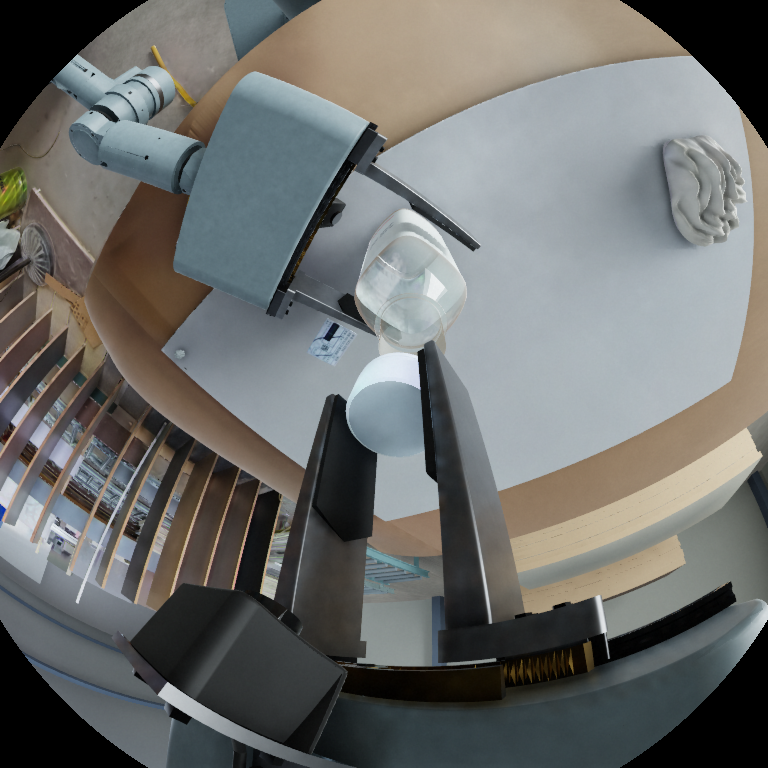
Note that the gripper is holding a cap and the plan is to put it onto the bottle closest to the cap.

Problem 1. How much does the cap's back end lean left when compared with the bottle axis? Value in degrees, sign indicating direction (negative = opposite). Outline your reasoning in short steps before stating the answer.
Leading end at [400, 393]
20 mm back along its center line: [394, 421]
If it were straight, that would be at [400, 430]
The difference has a component of 6.4 px left
At about 2.7 px/mm, that's 6.4 / 2.7 = 2.4 mm
Its back end leans asin(2.4 / 20) = 7° that way, so its leading end points right
So: +7

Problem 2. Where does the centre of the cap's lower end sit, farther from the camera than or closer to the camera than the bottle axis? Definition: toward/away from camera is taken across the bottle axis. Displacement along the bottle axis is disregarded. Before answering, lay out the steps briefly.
Leading end at [400, 393], bottle at [412, 347]
Gap along the axis ≈ 28.9 mm
Pushed straight on, it lands at [400, 352]
Its miss has a component of 4.3 px farther from the camera
Scale that way ≈ 1.66 px/mm
Offset = 4.3 / 1.66 = 2.6 mm
So: farther

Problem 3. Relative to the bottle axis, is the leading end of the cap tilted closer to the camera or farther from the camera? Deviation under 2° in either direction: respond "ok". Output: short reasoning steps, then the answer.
Leading end at [400, 393]
20 mm back along its center line: [394, 421]
If it were straight, that would be at [400, 430]
The difference has a component of 7.7 px closer to the camera
At about 1.75 px/mm, that's 7.7 / 1.75 = 4.4 mm
Its back end leans asin(4.4 / 20) = 13° that way, so its leading end points farther from the camera
So: farther

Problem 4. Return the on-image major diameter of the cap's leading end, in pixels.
89

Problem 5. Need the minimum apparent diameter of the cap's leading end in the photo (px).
75

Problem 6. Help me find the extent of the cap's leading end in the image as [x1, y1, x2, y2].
[357, 352, 445, 428]

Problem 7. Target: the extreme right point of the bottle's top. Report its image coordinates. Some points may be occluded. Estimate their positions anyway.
[446, 347]

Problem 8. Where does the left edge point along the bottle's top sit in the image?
[378, 349]

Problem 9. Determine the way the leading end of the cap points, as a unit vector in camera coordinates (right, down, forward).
[0.17, -0.49, 0.86]
